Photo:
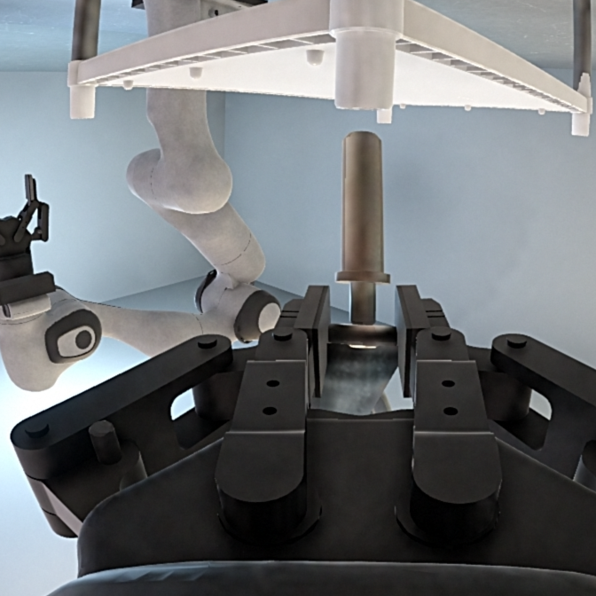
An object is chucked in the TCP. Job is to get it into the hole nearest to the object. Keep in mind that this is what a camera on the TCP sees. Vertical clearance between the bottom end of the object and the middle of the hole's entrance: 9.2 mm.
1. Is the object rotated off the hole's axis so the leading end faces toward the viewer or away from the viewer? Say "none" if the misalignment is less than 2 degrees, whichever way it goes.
Away

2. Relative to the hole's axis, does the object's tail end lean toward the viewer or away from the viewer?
Toward
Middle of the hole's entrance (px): [363, 108]
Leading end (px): [362, 135]
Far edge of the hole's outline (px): [363, 109]
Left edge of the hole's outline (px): [341, 108]
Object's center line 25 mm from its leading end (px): [360, 205]
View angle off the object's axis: 72 degrees
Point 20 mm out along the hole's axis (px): [361, 165]
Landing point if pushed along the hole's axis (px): [362, 108]
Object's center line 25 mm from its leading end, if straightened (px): [359, 205]
